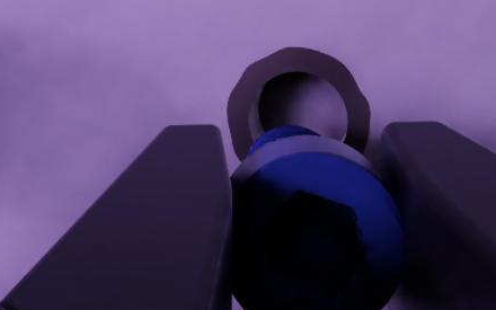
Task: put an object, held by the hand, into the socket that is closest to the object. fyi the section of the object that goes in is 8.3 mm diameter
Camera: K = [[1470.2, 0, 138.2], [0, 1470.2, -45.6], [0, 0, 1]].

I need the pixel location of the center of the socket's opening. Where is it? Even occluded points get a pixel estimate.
[297, 120]

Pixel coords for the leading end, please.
[290, 171]

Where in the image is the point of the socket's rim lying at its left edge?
[248, 119]

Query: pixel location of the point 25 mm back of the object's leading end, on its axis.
[309, 227]

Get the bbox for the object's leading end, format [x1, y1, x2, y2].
[242, 123, 337, 218]

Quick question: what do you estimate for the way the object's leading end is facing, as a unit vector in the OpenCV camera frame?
[0.05, -0.01, 1.00]

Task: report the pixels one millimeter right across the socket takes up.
11.3

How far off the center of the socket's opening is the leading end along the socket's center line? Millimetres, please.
Hard to tell when looking along the axis: roughly 0 to 12 mm. A side view would settle it.

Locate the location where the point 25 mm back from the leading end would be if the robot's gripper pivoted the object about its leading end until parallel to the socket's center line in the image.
[264, 221]

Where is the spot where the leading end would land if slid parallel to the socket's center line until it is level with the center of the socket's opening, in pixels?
[293, 164]

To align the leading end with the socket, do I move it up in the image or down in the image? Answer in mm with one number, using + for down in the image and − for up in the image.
-3.9

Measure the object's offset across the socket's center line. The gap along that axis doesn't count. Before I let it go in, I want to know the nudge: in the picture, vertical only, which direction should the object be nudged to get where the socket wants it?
Up

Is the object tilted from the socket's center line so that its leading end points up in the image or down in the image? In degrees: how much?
up, 0.8°

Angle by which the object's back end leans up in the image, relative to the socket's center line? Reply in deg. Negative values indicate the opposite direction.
-0.8

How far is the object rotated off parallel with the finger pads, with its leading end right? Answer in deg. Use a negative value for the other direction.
+2.8

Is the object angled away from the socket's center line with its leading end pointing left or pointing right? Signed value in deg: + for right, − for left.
-7.1

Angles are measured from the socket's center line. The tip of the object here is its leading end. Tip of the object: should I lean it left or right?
Right.
